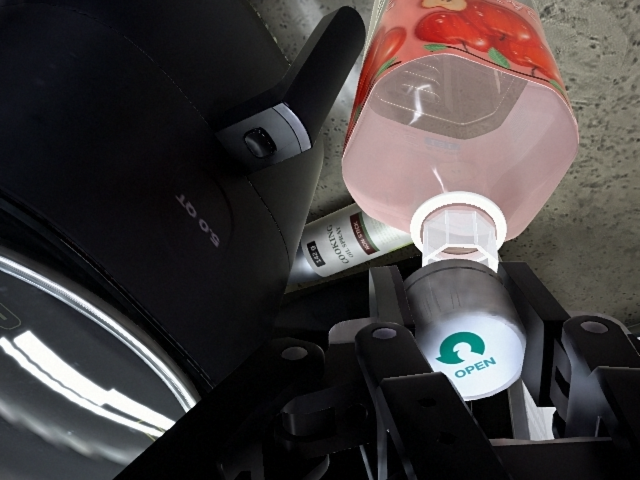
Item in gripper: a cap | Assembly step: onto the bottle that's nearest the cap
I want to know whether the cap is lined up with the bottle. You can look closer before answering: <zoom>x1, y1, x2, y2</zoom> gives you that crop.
<zoom>250, 100, 600, 450</zoom>
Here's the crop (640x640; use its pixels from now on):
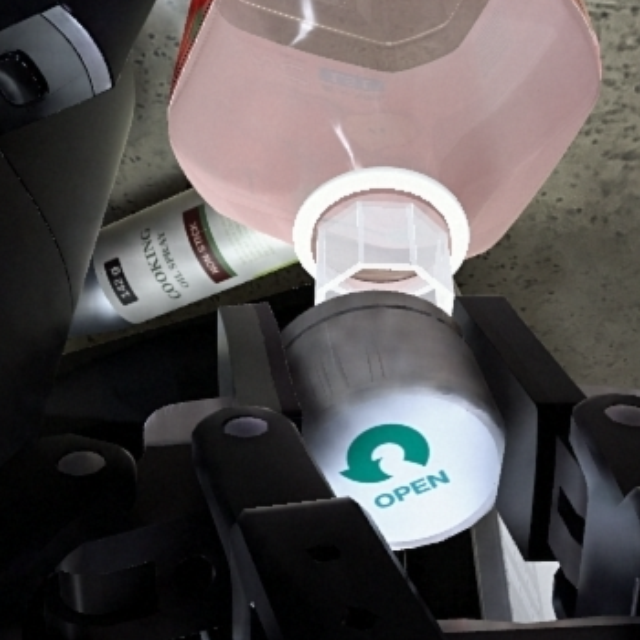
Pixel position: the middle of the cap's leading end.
(366, 378)
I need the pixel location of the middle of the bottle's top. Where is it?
(382, 313)
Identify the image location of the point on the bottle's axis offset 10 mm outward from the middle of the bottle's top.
(385, 354)
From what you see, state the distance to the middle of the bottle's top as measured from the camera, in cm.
19.9 cm
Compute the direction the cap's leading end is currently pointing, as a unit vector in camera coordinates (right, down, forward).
[0.01, -0.51, 0.86]
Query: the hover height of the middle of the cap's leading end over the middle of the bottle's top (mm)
30 mm
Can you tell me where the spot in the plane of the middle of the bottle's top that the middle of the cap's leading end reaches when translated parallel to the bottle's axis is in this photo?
(361, 249)
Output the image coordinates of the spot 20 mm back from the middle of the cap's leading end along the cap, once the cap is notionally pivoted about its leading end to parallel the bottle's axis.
(370, 486)
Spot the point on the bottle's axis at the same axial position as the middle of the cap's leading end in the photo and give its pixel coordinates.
(390, 444)
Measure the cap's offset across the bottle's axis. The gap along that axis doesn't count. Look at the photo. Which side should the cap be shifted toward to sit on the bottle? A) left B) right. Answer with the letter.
B
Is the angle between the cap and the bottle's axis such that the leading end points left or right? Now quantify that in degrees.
Left, 9°
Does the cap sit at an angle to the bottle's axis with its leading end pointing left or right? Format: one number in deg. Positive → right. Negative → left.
-9
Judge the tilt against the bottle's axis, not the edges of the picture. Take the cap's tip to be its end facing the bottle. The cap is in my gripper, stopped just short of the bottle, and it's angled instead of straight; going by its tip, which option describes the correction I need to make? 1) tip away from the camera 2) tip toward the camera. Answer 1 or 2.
2
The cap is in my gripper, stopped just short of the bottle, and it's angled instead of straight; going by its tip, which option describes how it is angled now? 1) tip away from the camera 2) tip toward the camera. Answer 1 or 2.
1
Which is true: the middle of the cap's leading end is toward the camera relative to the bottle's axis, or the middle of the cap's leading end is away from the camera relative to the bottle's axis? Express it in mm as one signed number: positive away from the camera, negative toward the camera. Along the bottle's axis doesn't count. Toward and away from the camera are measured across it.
-15
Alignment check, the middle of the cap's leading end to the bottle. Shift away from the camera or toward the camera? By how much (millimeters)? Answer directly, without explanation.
Away, 15 mm
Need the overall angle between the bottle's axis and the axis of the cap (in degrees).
12°
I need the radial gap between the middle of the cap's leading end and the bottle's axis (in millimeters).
15 mm
